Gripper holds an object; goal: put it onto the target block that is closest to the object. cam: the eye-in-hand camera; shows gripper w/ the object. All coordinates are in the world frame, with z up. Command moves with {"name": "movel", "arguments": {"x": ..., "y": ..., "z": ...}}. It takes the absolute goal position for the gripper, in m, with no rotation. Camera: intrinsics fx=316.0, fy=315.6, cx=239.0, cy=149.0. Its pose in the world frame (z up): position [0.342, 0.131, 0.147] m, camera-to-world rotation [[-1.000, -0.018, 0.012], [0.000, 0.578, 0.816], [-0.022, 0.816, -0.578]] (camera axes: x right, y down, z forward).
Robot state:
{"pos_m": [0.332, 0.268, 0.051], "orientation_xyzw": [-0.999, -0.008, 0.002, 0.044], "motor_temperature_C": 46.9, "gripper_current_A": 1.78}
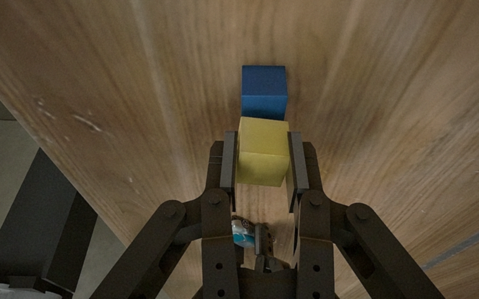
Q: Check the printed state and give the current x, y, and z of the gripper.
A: [0.332, 0.268, 0.051]

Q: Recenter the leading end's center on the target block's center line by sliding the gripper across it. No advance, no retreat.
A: {"name": "movel", "arguments": {"x": 0.331, "y": 0.261, "z": 0.051}}

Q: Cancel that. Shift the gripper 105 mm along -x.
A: {"name": "movel", "arguments": {"x": 0.227, "y": 0.268, "z": 0.051}}
